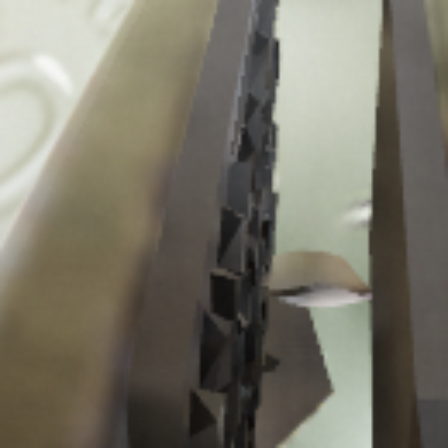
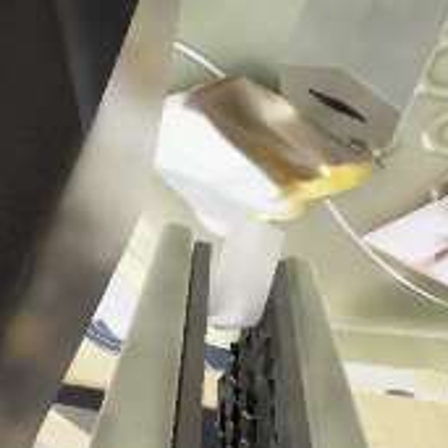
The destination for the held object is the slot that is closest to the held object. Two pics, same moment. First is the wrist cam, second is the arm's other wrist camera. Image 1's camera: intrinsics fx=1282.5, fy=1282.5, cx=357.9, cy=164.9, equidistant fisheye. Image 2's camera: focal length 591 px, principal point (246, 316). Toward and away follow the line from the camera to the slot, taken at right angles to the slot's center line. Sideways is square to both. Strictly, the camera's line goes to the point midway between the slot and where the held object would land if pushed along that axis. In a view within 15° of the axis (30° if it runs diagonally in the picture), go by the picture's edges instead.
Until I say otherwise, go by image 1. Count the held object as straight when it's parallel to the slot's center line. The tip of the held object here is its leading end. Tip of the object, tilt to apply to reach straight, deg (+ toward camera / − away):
28°

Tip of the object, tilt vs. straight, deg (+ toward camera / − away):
-28°

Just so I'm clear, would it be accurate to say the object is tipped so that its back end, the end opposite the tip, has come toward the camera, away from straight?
Yes

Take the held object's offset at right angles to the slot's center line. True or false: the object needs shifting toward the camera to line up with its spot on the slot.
True

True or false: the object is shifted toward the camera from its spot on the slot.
False

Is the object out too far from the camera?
Yes
